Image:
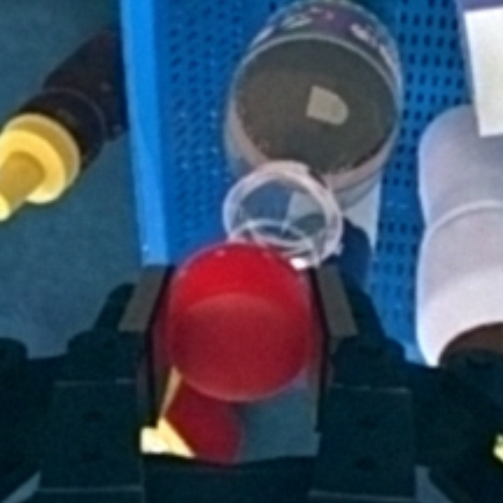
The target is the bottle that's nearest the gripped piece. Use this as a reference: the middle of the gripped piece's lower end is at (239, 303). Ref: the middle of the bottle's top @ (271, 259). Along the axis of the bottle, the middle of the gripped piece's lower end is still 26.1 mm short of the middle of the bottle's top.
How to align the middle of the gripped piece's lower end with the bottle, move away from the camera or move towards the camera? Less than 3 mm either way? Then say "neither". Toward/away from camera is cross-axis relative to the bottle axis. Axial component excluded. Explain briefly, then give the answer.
Leading end at (239, 303), bottle at (271, 259)
Gap along the axis ≈ 26.1 mm
Pushed straight on, it lands at (262, 233)
Its miss has a component of 22.0 px towards the camera
Scale that way ≈ 3.09 px/mm
Offset = 22.0 / 3.09 = 7.1 mm
=> away
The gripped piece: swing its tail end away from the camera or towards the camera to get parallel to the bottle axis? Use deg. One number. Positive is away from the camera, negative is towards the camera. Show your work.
If it were straight, the gripped piece would be seen about 44° from end-on
It's seen about 33° from end-on
Its tail end leans 44 - 33 = 11° towards the camera, so its leading end points away from the camera
=> 11
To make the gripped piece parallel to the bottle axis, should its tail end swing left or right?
left
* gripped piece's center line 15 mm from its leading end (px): (238, 343)
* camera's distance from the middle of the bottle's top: 17.7 cm
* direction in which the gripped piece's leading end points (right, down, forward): [0.01, -0.37, 0.93]
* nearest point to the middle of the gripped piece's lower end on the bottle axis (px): (250, 329)
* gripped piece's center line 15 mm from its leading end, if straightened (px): (223, 351)
